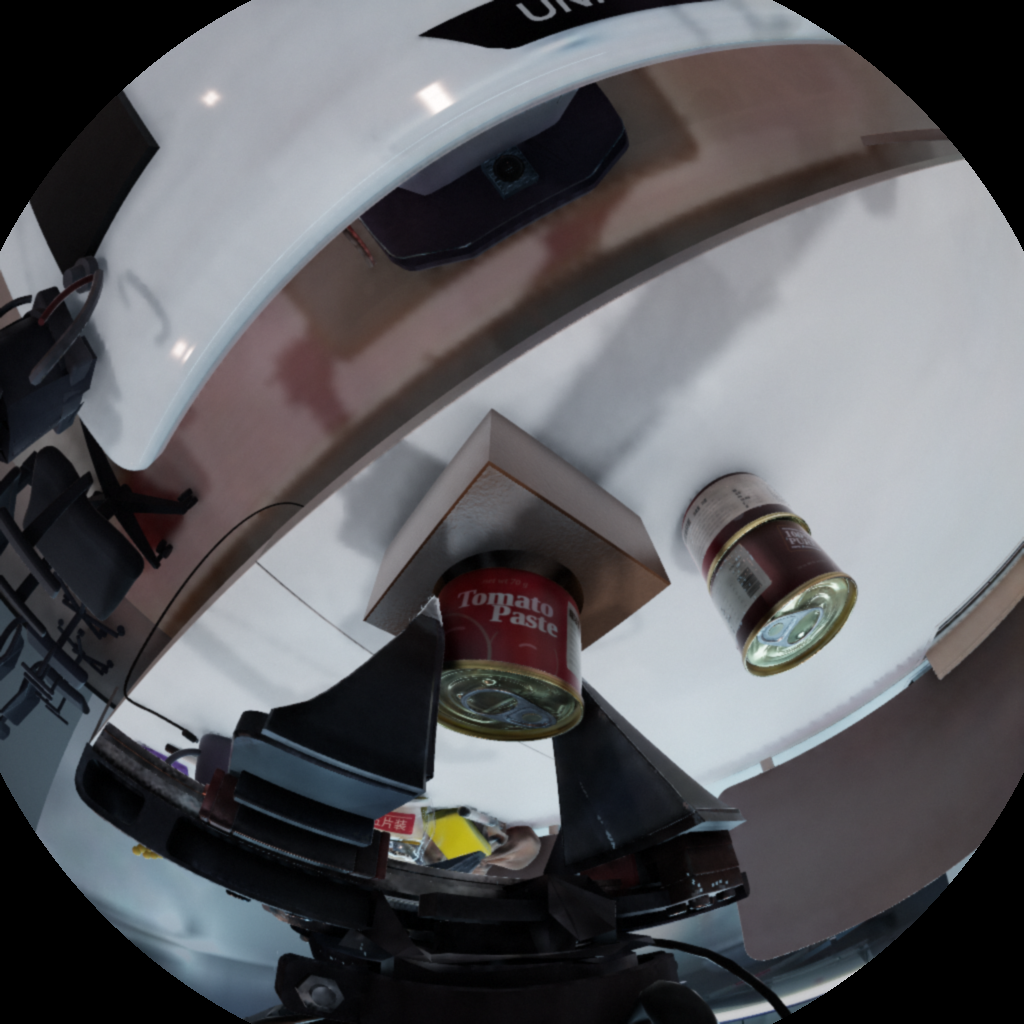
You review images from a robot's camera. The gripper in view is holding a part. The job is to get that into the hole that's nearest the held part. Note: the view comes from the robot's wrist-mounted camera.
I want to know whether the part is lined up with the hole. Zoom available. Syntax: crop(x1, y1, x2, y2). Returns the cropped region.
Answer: crop(370, 500, 650, 780)
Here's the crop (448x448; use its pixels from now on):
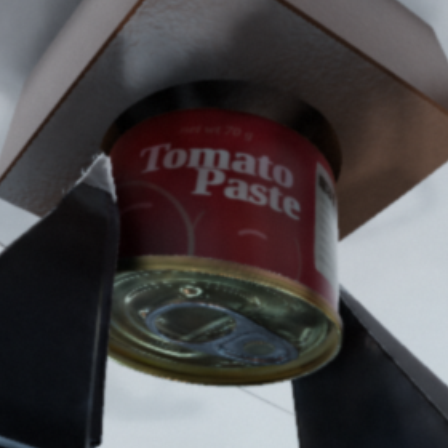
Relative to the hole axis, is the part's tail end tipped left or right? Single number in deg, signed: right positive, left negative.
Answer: -7
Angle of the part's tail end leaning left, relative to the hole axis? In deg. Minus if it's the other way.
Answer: 7
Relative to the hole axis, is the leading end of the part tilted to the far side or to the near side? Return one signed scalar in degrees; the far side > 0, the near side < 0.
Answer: -3
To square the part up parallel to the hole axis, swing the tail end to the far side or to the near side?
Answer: near side
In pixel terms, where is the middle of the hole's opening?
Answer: (220, 172)
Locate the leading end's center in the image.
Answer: (220, 185)
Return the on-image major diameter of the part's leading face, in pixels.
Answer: 229 px
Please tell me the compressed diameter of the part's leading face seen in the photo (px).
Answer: 140 px
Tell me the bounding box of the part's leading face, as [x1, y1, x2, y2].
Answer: [108, 104, 334, 246]
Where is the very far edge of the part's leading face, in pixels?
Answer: (222, 246)
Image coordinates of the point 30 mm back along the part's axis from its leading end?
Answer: (204, 301)
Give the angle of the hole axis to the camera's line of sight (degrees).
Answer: 48 deg
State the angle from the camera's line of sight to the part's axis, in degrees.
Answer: 52 deg
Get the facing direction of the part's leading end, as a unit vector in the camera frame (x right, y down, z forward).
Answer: [0.09, -0.60, 0.79]
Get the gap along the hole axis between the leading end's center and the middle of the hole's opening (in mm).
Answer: 4.0 mm
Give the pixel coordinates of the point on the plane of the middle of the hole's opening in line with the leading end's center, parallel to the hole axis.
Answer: (219, 172)
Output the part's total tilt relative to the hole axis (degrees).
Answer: 7 deg
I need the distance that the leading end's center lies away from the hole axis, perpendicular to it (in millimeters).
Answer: 0.3 mm
